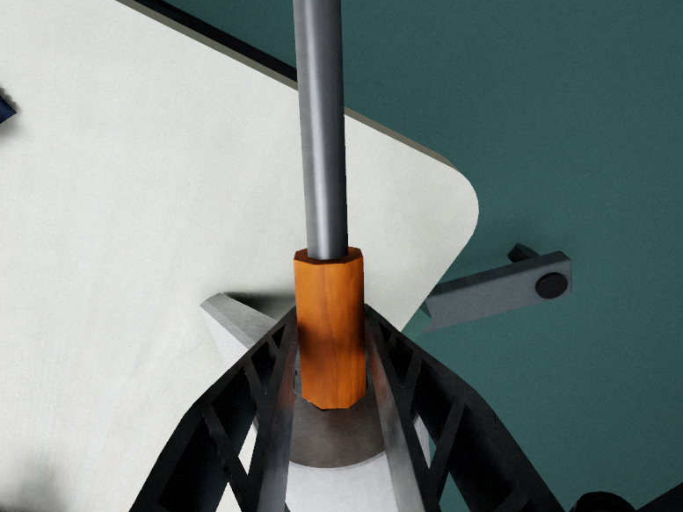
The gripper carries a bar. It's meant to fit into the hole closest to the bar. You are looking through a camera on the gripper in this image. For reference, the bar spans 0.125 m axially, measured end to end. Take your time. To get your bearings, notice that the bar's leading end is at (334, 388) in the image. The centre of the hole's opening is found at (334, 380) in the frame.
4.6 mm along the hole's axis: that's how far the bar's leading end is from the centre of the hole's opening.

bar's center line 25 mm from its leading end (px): (330, 304)
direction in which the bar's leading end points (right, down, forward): [0.04, 0.97, 0.25]
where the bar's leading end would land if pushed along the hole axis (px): (336, 399)
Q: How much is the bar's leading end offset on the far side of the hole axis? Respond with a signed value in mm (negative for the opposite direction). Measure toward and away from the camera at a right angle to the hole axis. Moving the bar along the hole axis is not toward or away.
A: -6.5
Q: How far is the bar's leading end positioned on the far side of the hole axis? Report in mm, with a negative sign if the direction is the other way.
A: -6.5
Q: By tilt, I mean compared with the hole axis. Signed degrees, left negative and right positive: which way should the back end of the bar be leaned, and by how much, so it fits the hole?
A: -10°
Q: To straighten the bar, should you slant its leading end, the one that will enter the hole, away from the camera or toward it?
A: away
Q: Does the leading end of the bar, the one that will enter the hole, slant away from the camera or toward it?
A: toward
